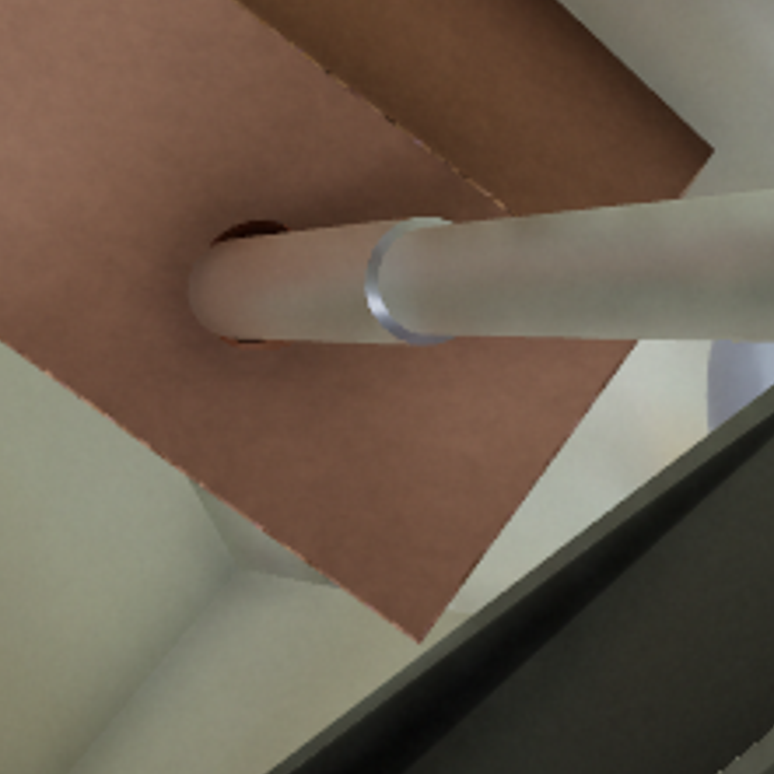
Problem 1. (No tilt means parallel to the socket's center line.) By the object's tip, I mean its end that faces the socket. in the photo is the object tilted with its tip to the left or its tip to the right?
left
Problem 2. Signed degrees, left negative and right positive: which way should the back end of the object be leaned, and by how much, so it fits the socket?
-11°
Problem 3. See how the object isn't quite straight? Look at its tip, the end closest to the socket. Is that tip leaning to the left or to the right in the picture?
Left
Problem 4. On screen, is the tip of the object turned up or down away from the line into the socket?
down
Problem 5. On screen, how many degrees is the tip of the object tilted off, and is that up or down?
3°, down
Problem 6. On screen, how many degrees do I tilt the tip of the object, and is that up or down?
3°, up
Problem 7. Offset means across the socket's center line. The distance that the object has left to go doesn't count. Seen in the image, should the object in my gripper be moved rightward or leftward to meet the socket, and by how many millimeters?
Rightward, 2 mm
